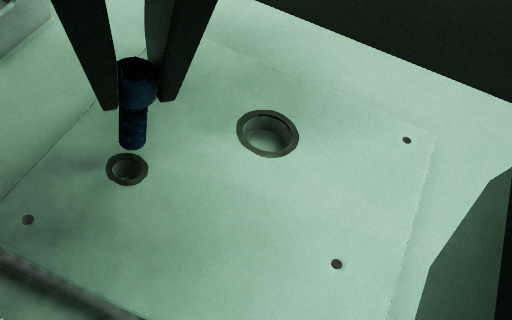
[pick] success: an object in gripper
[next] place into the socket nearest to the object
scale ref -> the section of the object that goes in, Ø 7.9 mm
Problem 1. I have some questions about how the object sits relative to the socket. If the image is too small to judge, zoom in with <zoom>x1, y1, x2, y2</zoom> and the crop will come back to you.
<zoom>80, 40, 230, 190</zoom>
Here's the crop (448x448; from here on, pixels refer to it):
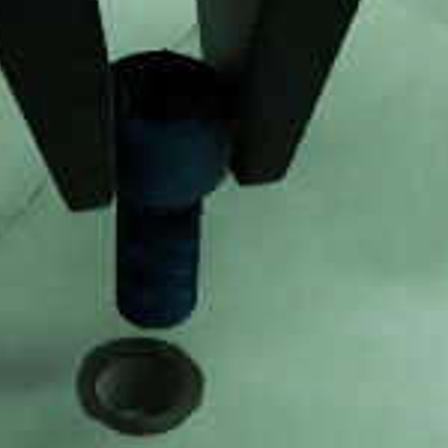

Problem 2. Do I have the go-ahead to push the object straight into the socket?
Not yet. Shift the object 1.5 mm left and 3.8 mm towards the camera. Then push it straight in.

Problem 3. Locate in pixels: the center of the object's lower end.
[156, 303]

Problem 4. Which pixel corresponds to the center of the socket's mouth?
[140, 384]

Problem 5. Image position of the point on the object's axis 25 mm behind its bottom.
[161, 119]

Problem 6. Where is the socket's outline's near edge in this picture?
[140, 419]

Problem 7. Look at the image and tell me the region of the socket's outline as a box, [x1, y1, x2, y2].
[96, 351, 184, 418]

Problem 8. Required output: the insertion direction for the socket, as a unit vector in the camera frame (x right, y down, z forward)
[-0.17, 0.64, 0.75]

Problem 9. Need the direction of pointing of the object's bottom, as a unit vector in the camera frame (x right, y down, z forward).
[-0.18, 0.63, 0.76]

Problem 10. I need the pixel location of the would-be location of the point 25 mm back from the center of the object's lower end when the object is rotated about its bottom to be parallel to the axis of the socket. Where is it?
[159, 117]

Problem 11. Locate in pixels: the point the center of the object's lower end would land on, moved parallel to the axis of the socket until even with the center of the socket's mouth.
[155, 355]
